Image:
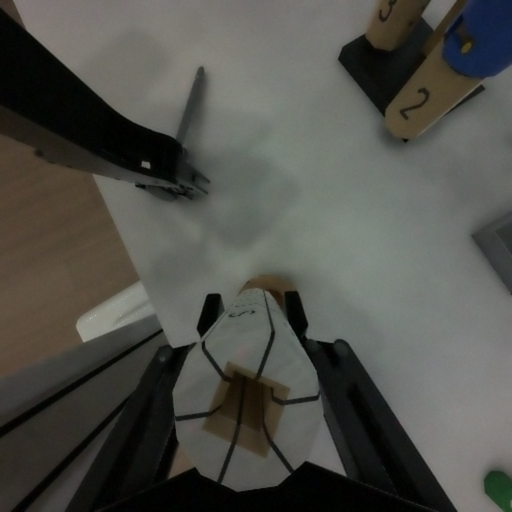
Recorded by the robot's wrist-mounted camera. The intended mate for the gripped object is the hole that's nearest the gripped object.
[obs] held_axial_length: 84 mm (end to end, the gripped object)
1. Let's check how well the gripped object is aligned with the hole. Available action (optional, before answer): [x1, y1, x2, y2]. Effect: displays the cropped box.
[180, 240, 360, 420]
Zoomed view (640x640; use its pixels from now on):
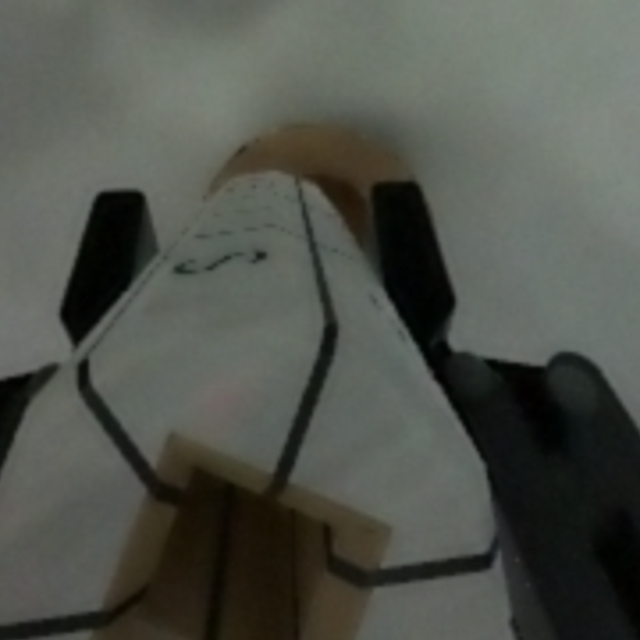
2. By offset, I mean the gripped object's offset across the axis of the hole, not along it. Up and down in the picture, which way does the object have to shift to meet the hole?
Down
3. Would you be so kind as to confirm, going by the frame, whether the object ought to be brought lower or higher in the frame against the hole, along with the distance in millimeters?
Lower, 4.5 mm
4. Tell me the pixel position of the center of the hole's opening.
(315, 249)
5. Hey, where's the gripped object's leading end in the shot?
(268, 243)
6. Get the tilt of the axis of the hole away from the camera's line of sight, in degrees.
14
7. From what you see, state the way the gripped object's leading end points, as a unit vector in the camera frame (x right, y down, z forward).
[0.02, 0.09, 1.00]
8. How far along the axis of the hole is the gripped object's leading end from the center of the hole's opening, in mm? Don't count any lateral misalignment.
Unclear when looking along the axis: probably 3 to 18 mm. A look from the side would settle it.
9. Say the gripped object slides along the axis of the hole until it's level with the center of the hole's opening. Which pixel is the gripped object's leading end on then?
(268, 228)
